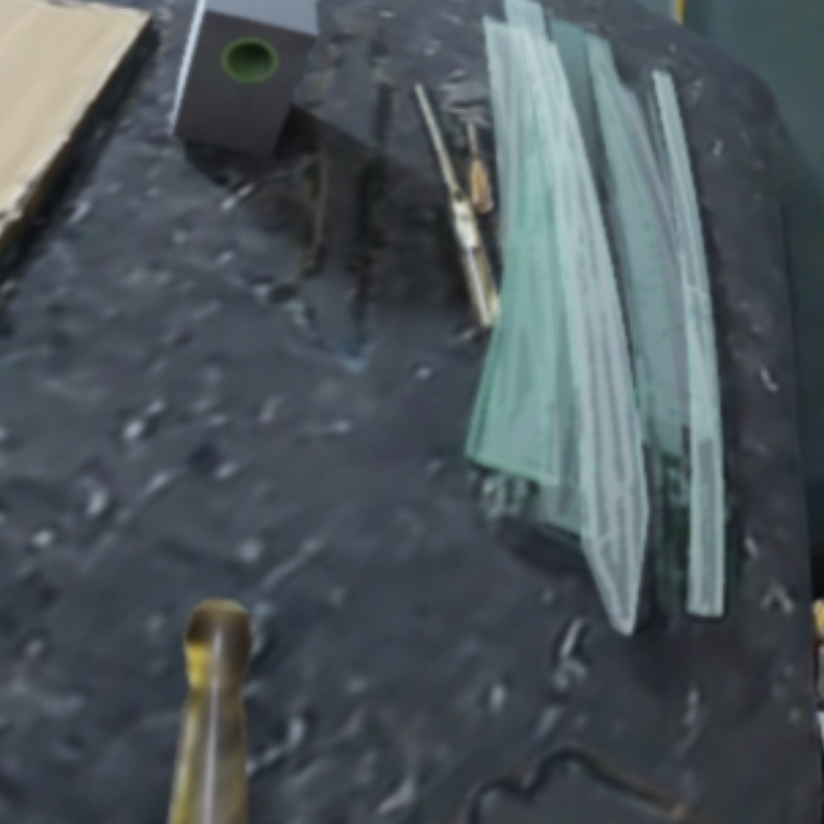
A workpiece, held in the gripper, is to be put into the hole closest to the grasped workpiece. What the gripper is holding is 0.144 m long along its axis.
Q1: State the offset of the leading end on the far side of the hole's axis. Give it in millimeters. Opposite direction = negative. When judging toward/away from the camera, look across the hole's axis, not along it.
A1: -0.7

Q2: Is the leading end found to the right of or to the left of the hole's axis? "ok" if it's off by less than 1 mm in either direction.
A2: ok

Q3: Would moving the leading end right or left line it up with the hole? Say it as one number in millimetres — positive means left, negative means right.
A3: -0.4

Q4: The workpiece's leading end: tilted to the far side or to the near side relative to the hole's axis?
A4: Near side

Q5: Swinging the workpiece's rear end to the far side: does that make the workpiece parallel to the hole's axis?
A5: No

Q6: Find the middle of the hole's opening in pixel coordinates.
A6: (249, 60)

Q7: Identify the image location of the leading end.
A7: (221, 600)

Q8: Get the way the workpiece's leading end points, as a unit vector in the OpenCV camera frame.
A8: [0.07, -0.95, 0.30]

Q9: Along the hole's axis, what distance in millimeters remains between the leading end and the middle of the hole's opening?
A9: 145.5 mm

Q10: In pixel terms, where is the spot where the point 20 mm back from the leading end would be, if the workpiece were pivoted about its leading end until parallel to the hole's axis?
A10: (214, 726)

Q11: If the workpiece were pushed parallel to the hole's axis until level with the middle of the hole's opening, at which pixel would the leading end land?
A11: (248, 58)
